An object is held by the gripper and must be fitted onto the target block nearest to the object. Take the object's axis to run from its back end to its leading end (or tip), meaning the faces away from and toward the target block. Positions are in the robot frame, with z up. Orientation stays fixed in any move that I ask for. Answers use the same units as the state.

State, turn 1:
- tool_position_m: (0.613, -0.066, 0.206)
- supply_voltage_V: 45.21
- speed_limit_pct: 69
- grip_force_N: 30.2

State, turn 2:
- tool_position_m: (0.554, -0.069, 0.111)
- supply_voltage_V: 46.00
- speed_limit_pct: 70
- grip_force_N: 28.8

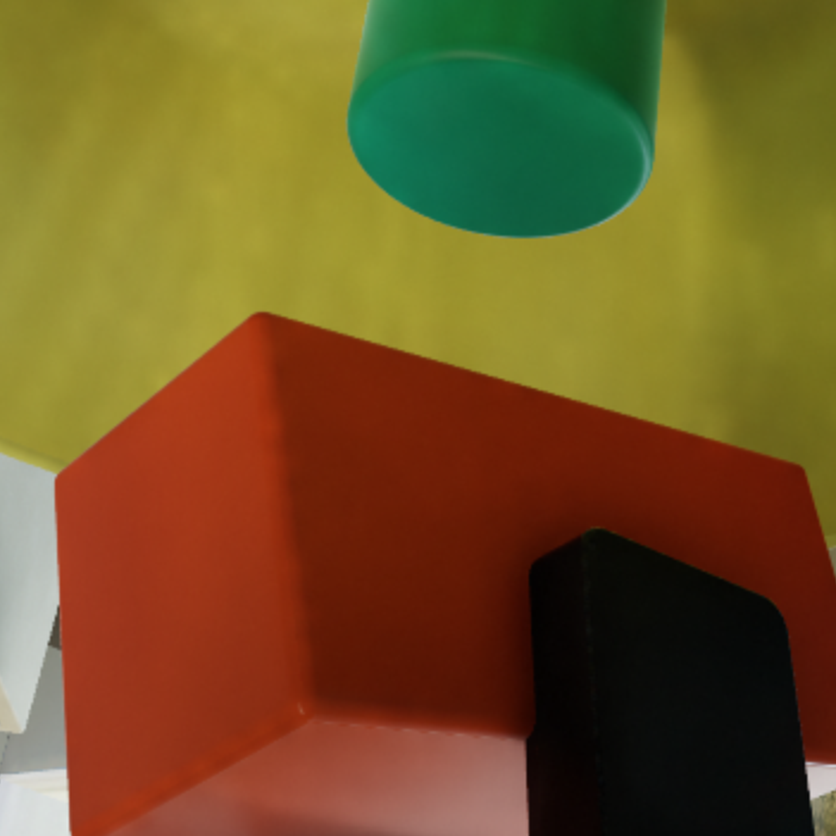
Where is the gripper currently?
(0.554, -0.069, 0.111)

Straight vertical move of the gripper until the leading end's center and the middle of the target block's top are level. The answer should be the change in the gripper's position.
(0.000, 0.000, -0.029)

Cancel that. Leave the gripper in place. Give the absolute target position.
(0.554, -0.069, 0.111)

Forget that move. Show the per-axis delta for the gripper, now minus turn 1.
(-0.059, -0.003, -0.095)
